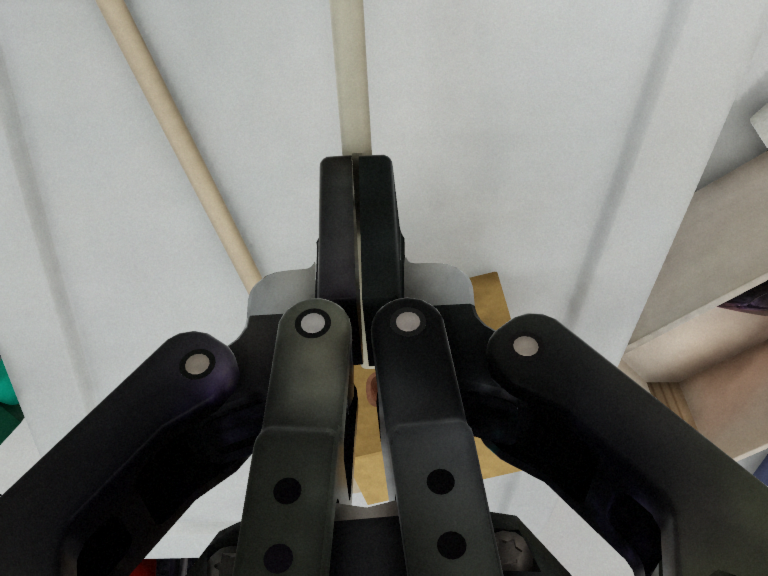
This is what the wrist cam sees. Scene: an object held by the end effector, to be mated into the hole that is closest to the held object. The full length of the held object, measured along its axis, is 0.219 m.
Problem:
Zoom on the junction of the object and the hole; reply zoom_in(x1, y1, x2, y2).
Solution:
zoom_in(260, 300, 440, 480)
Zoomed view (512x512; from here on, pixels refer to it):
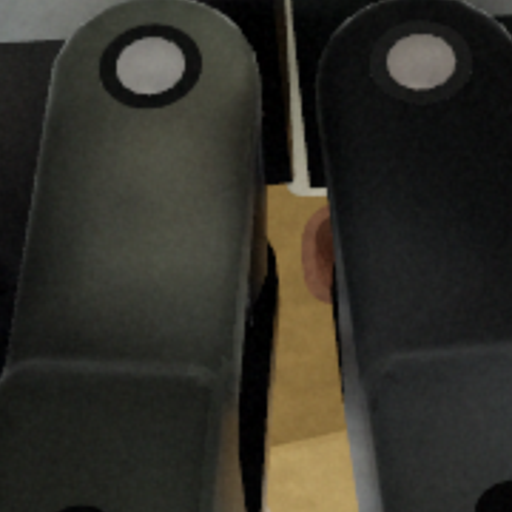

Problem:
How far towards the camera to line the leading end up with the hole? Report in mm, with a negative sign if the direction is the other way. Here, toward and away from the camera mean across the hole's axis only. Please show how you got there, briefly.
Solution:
Leading end at (318, 171), hole at (365, 247)
Gap along the axis ≈ 22.3 mm
Pushed straight in, it lands at (372, 310)
Its miss has a component of 61.9 px closer to the camera
Scale that way ≈ 8.19 px/mm
Offset = 61.9 / 8.19 = 7.6 mm
=> -7.6

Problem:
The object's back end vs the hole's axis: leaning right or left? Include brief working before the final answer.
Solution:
Leading end at (318, 171)
10 mm back along its center line: (313, 98)
If it were straight, that would be at (290, 101)
The difference has a component of 22.0 px right
At about 11.51 px/mm, that's 22.0 / 11.51 = 1.9 mm
Its back end leans asin(1.9 / 10) = 11° that way, so its leading end points left
=> right

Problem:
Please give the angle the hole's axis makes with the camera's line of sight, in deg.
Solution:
38°

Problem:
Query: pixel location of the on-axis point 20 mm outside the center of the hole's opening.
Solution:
(317, 121)

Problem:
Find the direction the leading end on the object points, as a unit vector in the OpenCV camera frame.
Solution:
[0.03, 0.70, 0.72]
